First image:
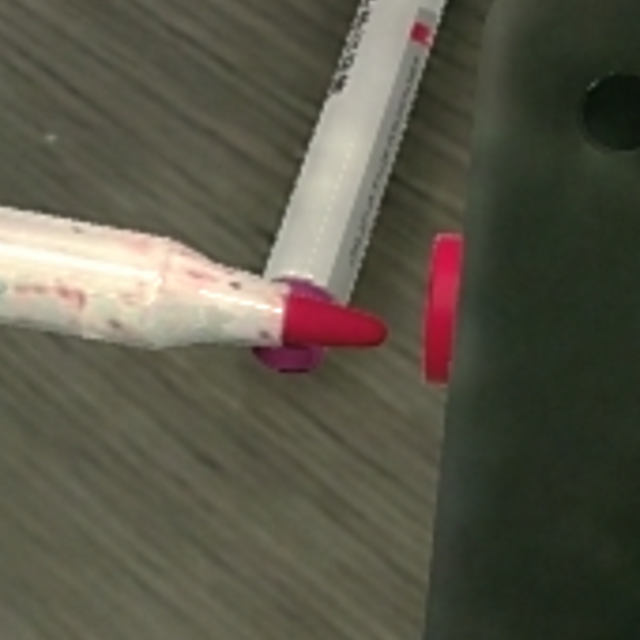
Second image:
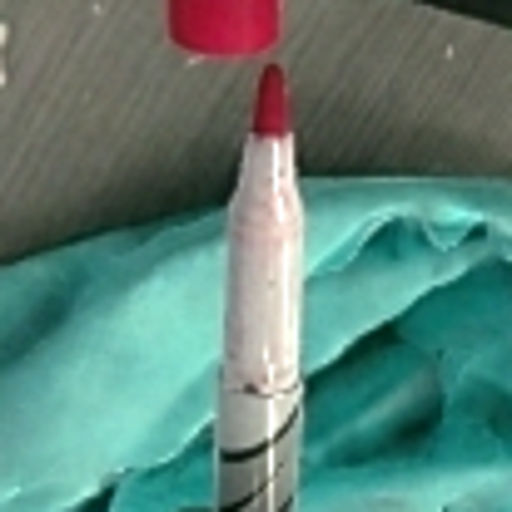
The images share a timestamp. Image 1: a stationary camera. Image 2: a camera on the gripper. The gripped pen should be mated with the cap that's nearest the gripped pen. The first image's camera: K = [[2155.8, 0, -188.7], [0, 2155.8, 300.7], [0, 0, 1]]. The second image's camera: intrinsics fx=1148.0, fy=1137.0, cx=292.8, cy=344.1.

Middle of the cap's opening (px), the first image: [430, 309]
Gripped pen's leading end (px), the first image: [386, 335]
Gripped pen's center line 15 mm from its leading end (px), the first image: [175, 296]
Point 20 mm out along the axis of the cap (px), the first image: [152, 284]
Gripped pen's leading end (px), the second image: [272, 63]
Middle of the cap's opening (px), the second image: [223, 37]
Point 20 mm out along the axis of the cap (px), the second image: [221, 218]
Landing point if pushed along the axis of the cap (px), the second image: [273, 37]
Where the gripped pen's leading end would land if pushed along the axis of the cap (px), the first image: [424, 338]
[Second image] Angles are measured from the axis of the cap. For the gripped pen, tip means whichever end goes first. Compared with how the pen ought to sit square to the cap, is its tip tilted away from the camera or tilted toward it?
Away from the camera
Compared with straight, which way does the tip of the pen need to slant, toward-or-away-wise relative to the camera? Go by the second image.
Toward the camera
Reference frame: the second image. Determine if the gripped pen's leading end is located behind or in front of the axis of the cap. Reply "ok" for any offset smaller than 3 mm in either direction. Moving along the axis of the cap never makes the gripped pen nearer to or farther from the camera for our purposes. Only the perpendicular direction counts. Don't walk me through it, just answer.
ok
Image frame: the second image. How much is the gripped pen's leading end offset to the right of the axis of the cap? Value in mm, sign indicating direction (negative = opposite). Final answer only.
5
